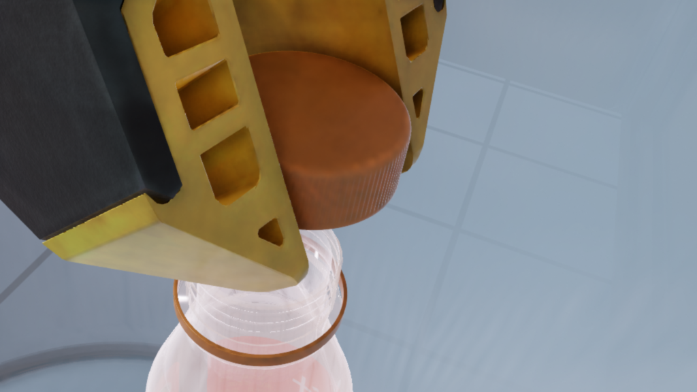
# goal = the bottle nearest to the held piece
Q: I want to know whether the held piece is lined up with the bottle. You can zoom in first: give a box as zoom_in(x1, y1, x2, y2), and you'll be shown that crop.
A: zoom_in(120, 10, 470, 360)
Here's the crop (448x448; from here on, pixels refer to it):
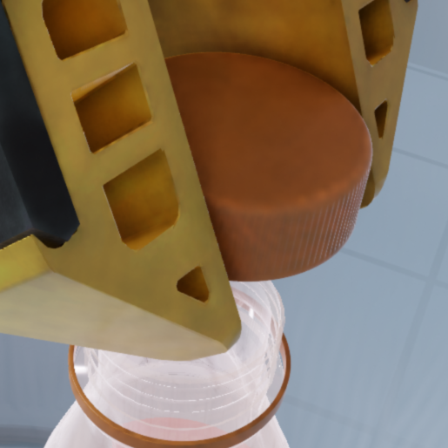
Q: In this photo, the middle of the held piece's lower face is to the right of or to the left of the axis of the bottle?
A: right
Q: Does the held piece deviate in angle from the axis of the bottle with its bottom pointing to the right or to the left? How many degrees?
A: 1.3° left
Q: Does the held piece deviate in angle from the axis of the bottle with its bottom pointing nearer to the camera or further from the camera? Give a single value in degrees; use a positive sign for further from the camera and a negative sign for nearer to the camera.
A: 0.8
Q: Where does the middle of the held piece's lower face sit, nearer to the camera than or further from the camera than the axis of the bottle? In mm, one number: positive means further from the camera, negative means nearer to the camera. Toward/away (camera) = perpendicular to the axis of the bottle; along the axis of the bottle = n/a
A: 2.2
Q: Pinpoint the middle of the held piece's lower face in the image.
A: [231, 190]
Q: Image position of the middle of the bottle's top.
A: [186, 305]
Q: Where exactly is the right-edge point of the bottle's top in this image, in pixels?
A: [286, 315]
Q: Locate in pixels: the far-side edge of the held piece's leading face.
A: [237, 117]
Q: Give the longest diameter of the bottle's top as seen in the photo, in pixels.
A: 202
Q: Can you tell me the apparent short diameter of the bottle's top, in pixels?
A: 145
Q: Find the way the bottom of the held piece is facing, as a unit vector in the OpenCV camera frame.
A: [-0.17, 0.73, 0.66]
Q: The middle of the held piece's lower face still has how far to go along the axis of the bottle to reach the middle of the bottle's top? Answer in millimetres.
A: 24.6 mm
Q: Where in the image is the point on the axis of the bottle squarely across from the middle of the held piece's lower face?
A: [197, 194]
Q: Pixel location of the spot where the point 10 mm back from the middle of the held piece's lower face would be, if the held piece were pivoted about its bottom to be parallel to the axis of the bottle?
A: [237, 137]
